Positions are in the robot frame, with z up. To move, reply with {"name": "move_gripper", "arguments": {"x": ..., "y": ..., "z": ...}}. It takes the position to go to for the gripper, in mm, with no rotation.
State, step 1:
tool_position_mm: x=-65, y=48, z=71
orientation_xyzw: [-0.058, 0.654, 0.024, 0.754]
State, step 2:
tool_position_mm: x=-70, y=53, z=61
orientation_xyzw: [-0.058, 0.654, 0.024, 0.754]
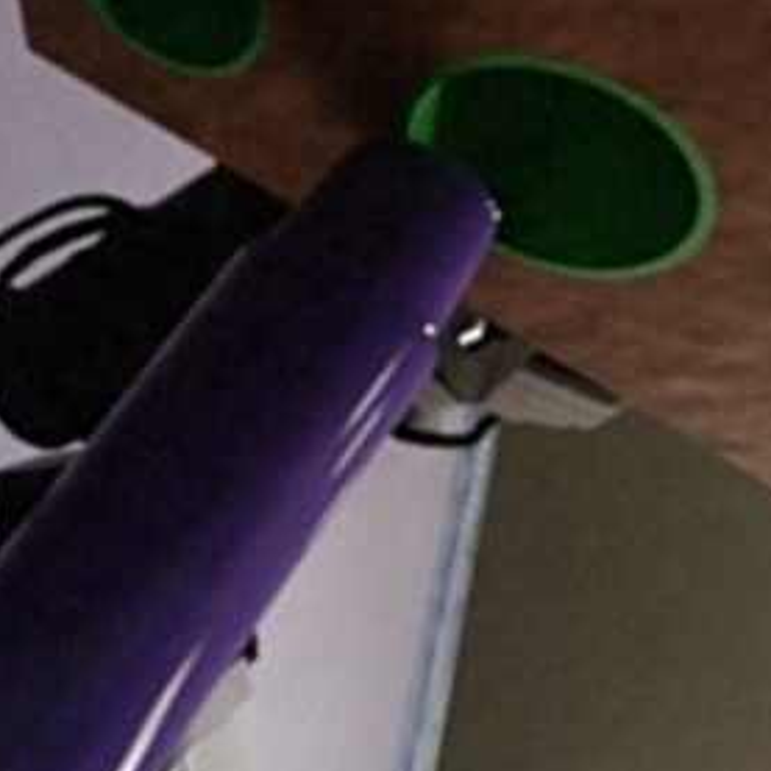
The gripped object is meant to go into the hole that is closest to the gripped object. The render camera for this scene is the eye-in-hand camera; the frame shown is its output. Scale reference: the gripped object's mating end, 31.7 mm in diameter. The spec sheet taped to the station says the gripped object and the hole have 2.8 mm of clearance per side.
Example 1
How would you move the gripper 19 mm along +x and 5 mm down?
{"name": "move_gripper", "arguments": {"x": -51, "y": 53, "z": 56}}

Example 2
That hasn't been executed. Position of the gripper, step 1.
x=-65, y=48, z=71
